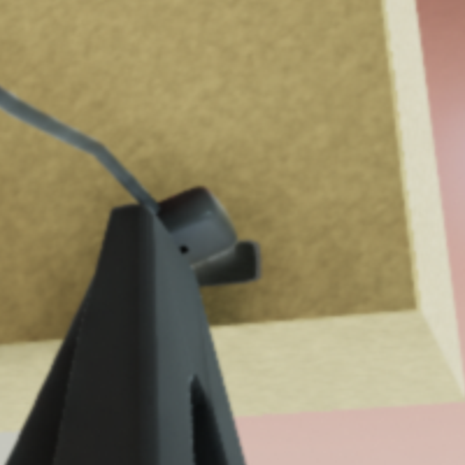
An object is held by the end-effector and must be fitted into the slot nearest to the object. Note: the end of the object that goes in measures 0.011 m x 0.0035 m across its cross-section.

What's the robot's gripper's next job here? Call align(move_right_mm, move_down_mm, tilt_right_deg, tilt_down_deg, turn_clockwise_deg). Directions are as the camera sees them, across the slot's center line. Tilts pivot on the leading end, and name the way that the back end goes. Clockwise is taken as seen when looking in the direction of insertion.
align(0.1, 0.1, 1, 0, 18)

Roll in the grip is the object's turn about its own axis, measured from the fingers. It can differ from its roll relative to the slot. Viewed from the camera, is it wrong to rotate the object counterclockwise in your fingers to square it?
Yes

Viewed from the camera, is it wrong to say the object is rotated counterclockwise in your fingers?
No
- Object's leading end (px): (188, 252)
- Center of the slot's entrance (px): (200, 265)
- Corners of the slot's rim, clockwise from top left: (145, 250), (255, 239), (257, 279), (146, 290)
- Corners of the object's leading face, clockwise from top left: (134, 258), (232, 216), (244, 246), (144, 288)
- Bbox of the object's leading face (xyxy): [134, 216, 244, 288]
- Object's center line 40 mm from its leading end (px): (46, 101)
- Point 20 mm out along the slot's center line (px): (143, 200)
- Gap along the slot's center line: 4.0 mm
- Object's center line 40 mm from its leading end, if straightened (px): (51, 97)
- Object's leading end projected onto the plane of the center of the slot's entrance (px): (199, 264)
